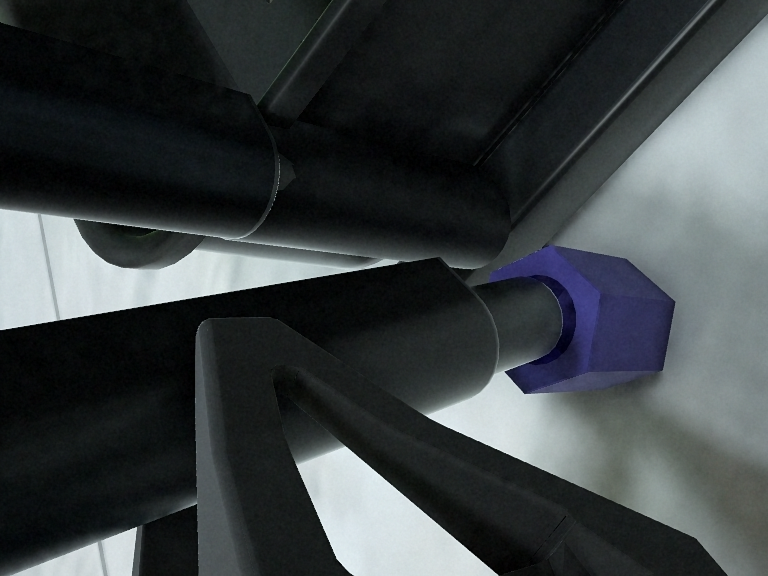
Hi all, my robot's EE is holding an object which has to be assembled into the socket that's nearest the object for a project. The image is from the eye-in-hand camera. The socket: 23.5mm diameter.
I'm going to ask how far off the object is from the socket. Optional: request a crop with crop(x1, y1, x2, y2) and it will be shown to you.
crop(270, 220, 600, 550)
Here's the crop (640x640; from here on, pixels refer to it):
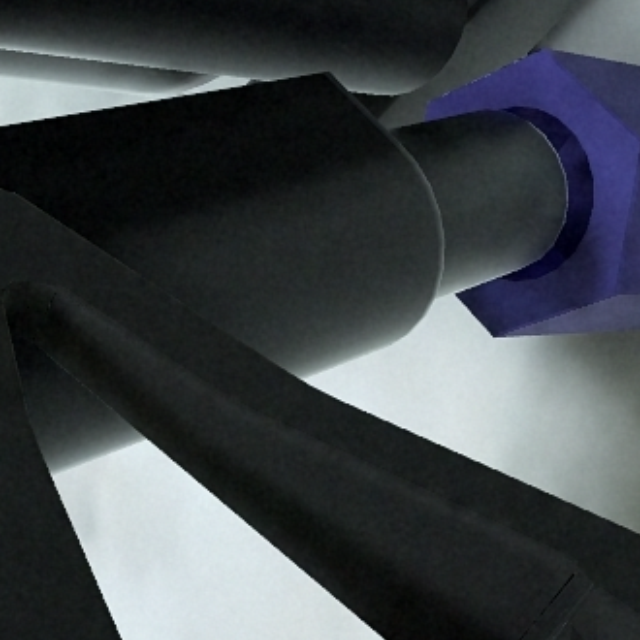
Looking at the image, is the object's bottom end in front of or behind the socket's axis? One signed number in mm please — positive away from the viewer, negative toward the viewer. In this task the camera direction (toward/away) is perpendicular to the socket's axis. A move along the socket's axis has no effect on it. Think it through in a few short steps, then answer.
Leading end at (499, 188), socket at (516, 193)
Gap along the axis ≈ 5.0 mm
Pushed straight in, it lands at (519, 190)
Its miss has a component of 3.4 px toward the viewer
Scale that way ≈ 6.37 px/mm
Offset = 3.4 / 6.37 = 0.5 mm
=> -0.5
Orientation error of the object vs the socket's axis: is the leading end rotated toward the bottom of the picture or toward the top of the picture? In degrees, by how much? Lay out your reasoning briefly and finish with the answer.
Leading end at (499, 188)
50 mm back along its center line: (255, 259)
If it were straight, that would be at (248, 172)
The difference has a component of 85.9 px toward the bottom of the picture
At about 9.09 px/mm, that's 85.9 / 9.09 = 9.4 mm
Its rear end leans asin(9.4 / 50) = 11° that way, so its leading end points toward the top of the picture
=> Up, 11°
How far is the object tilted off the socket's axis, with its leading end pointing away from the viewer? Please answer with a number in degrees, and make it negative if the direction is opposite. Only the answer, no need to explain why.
+1
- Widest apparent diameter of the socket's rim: 174 px
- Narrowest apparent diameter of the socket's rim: 149 px
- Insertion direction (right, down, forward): [0.68, 0.06, 0.73]
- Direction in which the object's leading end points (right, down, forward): [0.66, -0.13, 0.74]
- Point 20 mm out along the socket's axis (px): (429, 188)
